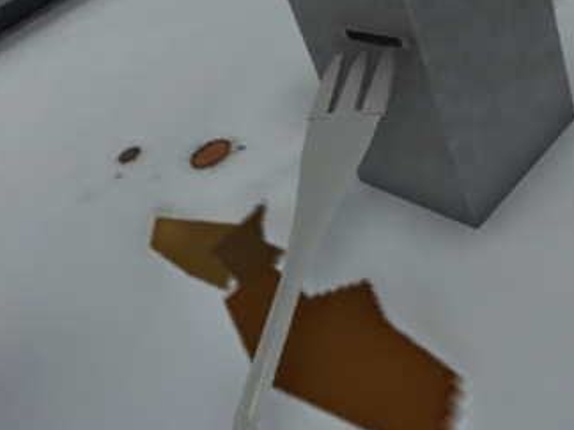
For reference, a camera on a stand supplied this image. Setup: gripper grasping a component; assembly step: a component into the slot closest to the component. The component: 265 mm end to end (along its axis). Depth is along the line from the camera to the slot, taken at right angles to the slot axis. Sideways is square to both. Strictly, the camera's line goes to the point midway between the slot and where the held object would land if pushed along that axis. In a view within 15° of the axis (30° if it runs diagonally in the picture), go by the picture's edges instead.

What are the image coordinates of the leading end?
(364, 54)

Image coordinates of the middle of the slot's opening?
(373, 39)

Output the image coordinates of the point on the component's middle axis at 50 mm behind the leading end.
(289, 279)

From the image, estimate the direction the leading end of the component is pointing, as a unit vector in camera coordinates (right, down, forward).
[0.29, -0.70, 0.65]

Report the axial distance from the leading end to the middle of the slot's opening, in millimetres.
5 mm

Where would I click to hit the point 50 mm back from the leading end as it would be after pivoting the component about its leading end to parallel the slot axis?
(169, 210)

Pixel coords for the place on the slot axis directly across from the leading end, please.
(357, 51)

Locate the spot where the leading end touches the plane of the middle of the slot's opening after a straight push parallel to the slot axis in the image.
(380, 41)

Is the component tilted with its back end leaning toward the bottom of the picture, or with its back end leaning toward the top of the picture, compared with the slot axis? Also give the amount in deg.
Down, 24 deg

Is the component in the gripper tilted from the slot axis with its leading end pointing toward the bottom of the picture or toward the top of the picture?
Up

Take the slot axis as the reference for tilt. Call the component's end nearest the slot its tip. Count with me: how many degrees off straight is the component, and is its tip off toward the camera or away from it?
15 degrees, away from the camera.

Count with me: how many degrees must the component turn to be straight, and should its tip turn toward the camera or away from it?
15 degrees, toward the camera.
